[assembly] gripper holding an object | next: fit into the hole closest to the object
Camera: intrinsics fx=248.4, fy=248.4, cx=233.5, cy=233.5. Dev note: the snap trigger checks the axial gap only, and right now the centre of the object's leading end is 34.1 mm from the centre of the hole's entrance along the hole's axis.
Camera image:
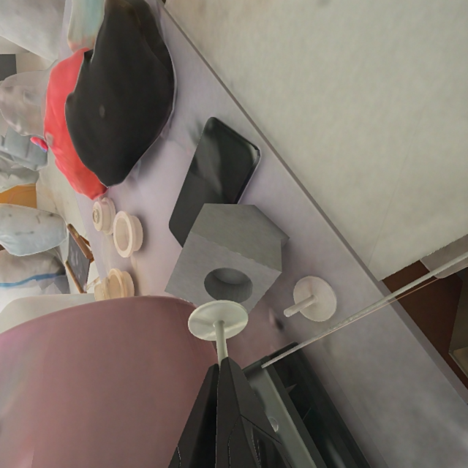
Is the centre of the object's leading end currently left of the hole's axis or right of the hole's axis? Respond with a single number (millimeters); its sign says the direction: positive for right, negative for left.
-1.9

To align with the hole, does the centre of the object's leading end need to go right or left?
right

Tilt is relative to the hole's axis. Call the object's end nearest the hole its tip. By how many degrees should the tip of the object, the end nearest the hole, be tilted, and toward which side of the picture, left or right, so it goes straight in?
16.4° to the right

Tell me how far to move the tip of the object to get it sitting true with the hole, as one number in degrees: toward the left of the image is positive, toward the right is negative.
-16.4°

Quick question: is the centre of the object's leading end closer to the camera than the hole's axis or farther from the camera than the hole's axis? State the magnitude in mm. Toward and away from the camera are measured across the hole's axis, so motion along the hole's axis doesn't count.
7.0 mm closer
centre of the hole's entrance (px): (228, 286)
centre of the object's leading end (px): (218, 319)
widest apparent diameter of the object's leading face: 60 px
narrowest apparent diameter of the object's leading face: 37 px
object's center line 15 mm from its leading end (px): (221, 343)
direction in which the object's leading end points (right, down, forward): [-0.15, -0.56, 0.81]
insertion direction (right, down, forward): [0.13, -0.55, 0.83]
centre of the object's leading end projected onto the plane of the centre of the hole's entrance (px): (227, 279)
